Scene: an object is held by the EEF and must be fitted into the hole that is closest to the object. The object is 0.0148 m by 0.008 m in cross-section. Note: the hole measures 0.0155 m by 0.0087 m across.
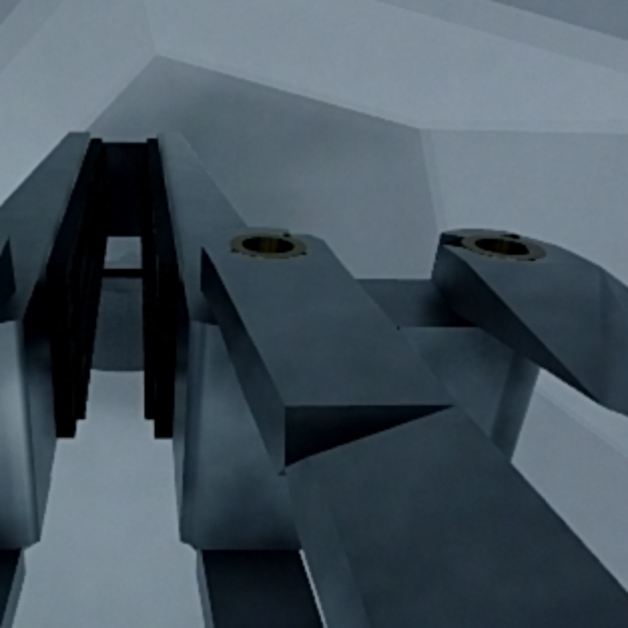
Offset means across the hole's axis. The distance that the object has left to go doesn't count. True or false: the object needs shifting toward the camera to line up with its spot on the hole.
True
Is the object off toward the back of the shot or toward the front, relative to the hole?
Toward the back
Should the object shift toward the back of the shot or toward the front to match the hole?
Toward the front
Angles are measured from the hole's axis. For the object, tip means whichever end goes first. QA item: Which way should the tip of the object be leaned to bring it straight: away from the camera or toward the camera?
The tip should be leaned 11° away from the camera.
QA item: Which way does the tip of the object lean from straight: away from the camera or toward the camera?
The tip leans 11° toward the camera.
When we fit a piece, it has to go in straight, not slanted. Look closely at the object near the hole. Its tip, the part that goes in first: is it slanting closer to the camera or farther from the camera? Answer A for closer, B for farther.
A
